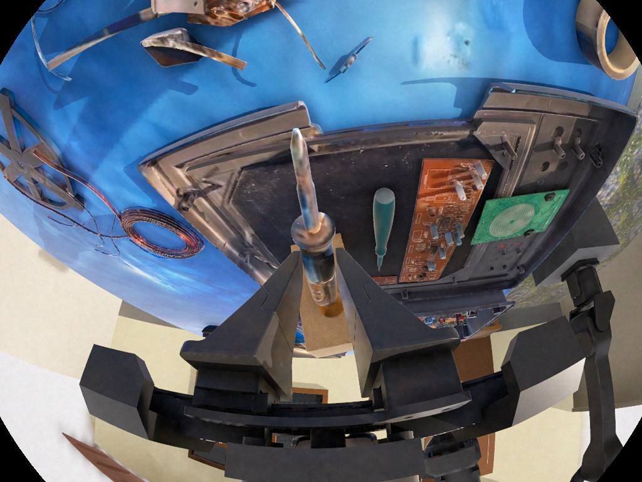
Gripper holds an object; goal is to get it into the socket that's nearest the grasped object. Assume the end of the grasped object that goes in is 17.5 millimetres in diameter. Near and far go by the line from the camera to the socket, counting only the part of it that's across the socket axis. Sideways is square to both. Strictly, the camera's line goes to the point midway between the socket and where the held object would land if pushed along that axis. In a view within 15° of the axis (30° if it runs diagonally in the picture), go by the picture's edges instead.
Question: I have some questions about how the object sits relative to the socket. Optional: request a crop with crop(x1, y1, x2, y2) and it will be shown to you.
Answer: crop(260, 250, 360, 350)
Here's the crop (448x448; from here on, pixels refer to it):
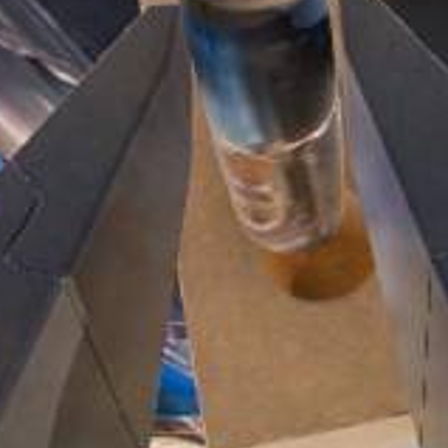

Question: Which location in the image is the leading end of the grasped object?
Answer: (291, 206)

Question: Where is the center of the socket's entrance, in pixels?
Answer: (320, 242)

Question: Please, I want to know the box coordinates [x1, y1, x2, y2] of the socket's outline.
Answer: [259, 185, 382, 301]

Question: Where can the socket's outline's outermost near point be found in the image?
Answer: (346, 295)

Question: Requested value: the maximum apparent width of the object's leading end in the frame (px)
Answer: 107

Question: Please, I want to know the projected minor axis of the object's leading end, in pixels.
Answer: 98

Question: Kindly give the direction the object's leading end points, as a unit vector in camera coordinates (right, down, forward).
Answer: [0.08, 0.56, 0.83]

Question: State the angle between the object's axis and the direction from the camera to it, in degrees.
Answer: 21.8

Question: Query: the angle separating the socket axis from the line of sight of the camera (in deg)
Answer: 20.2

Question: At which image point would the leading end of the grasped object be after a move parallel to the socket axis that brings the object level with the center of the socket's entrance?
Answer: (309, 243)

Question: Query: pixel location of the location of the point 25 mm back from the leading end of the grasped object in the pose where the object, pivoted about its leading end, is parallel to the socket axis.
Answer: (261, 145)

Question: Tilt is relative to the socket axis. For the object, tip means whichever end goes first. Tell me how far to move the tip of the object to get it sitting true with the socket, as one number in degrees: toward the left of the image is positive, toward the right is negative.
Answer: -5.8°

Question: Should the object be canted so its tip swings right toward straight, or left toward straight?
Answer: Right

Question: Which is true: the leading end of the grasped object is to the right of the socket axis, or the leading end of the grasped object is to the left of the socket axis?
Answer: left

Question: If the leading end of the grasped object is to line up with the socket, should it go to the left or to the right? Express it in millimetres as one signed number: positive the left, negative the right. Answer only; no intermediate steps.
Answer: -1.8

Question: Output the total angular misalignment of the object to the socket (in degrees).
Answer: 6.0
